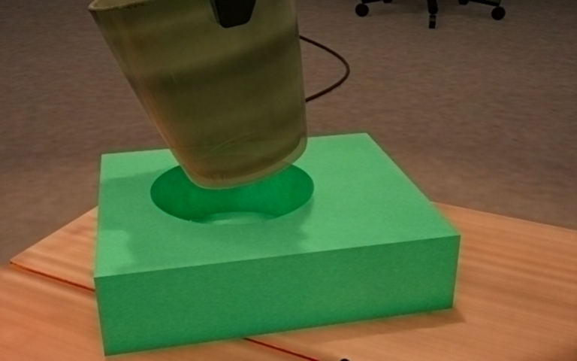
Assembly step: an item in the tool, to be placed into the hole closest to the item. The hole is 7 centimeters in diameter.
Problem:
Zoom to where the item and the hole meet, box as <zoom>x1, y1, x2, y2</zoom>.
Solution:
<zoom>30, 0, 390, 360</zoom>
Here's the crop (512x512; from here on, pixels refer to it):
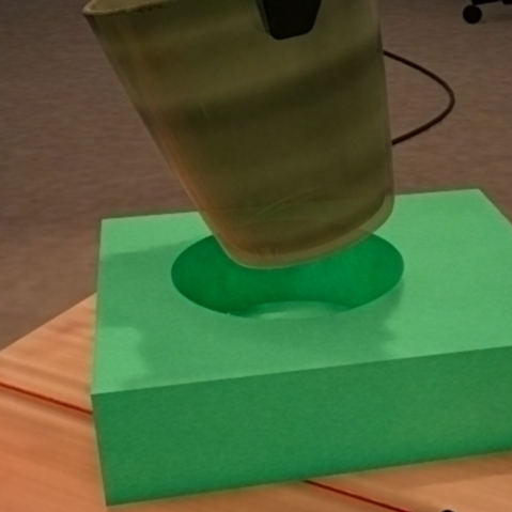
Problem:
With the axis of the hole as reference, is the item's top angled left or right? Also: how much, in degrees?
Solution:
Left, 16°
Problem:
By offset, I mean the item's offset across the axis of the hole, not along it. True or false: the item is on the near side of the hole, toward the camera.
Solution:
False
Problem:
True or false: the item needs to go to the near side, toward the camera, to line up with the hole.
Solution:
True
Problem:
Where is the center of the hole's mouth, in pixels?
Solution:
(288, 264)
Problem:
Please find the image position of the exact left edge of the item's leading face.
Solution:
(229, 252)
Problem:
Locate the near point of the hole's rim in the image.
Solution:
(288, 319)
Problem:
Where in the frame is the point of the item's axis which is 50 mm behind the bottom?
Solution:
(260, 74)
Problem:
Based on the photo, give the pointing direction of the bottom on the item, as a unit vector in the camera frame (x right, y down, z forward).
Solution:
[0.27, 0.87, 0.41]
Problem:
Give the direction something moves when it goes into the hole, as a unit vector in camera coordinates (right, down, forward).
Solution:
[0.00, 0.91, 0.42]
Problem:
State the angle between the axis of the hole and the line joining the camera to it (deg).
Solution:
65°
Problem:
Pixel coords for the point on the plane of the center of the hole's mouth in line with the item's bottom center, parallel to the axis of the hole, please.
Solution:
(312, 252)
